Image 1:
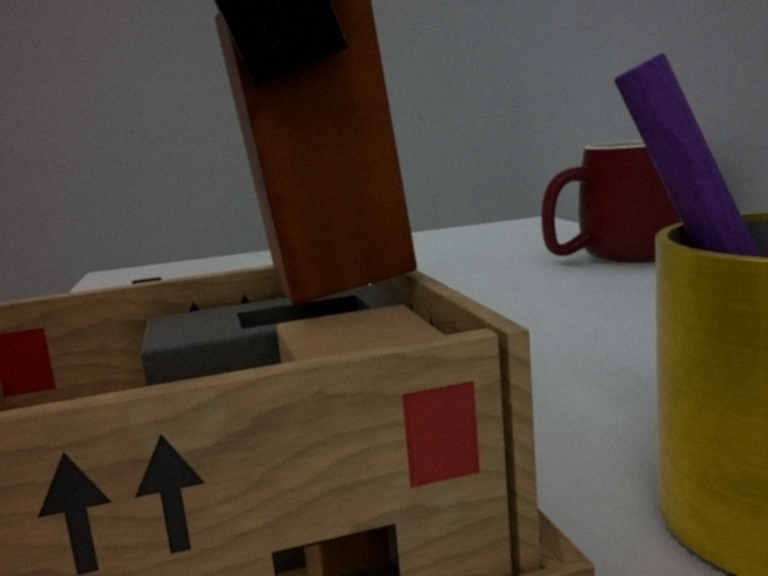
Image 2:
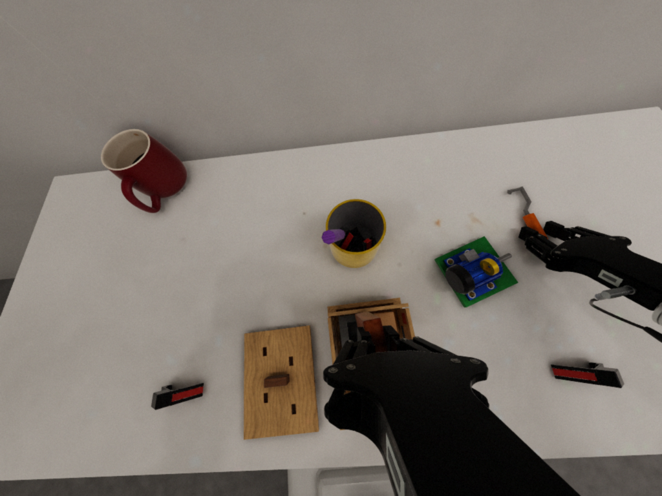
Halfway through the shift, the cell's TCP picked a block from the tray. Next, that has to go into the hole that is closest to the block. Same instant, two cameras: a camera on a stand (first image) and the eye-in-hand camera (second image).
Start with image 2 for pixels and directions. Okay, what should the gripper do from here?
Tilt the block's rear end 5 degrees left and 6 degrees up in the image, pivoting on its leading end. Roll it 4 degrees clockwise, as seen from its rear end. Move the block 9 mm left and 11 mm down in the image. Then slide it straight in.

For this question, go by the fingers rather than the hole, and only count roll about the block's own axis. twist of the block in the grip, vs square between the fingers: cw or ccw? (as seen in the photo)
ccw

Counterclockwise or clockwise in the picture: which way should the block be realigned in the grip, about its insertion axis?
clockwise
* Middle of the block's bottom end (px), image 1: (347, 280)
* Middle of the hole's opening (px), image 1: (302, 310)
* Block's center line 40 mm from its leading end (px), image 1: (309, 96)
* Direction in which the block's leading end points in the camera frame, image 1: [0.18, 0.93, 0.31]
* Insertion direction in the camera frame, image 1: [0.09, 0.97, 0.22]
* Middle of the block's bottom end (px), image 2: (364, 326)
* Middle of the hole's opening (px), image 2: (355, 335)
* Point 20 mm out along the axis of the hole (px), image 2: (356, 337)
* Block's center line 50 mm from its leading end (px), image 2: (373, 335)
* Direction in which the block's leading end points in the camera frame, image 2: [-0.01, 0.20, 0.98]
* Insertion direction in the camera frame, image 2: [0.07, 0.30, 0.95]
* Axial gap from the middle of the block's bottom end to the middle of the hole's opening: 8 mm
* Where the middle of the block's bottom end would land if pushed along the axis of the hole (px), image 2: (363, 325)
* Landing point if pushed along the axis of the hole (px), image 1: (351, 314)
